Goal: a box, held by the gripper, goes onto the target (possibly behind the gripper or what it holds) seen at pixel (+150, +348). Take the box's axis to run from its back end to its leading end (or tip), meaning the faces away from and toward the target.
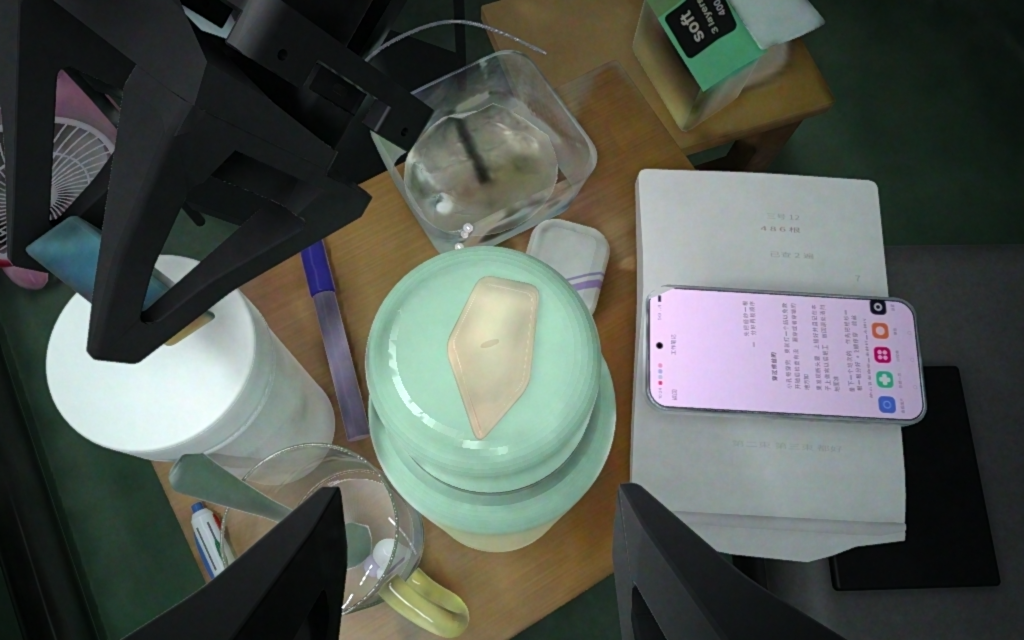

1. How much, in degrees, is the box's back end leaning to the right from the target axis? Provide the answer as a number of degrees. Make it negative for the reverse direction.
-9

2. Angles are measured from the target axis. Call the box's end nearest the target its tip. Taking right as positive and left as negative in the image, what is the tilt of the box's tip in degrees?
9°

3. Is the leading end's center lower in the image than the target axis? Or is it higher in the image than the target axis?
Higher

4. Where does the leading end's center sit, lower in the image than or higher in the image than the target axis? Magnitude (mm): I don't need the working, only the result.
Higher, 7.8 mm

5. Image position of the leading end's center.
x=149, y=297

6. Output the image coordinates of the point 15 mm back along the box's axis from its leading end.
x=119, y=281

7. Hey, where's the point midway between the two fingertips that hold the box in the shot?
x=69, y=312

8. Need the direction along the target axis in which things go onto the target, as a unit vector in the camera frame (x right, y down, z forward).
[-0.04, 0.29, 0.96]

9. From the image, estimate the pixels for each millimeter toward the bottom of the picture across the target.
2.8

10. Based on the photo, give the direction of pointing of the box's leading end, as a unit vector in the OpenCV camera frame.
[0.13, 0.27, 0.95]

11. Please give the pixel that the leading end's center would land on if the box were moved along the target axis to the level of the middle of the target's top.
x=188, y=327
